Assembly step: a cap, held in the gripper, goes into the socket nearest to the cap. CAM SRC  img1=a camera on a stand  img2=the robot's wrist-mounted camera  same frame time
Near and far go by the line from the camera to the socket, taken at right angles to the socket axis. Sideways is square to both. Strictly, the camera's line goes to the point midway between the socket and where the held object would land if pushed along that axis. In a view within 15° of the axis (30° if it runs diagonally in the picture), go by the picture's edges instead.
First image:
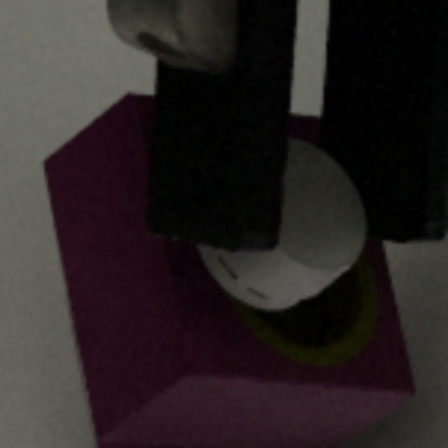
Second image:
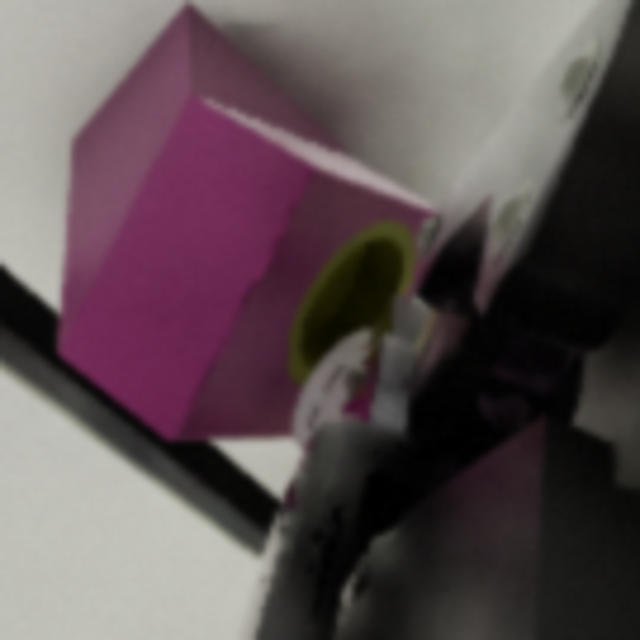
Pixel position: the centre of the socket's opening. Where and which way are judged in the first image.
(297,275)

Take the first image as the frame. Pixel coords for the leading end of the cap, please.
(252,245)

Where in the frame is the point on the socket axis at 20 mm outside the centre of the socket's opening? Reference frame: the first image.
(378,216)

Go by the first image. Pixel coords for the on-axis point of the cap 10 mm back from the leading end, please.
(293,214)

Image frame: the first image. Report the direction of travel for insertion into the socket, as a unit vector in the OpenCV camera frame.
[-0.60, 0.41, 0.69]

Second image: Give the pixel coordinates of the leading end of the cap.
(340,390)

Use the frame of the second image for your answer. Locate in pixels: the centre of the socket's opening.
(354,305)

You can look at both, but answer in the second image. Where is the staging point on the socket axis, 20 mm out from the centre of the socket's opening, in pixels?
(458,373)

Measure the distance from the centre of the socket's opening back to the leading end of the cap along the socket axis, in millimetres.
5.3 mm

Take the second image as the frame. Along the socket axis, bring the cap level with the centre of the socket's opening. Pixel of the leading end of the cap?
(314,372)

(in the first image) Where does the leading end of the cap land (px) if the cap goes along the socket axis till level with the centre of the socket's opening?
(231,260)

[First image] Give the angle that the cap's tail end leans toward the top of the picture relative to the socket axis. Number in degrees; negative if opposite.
0
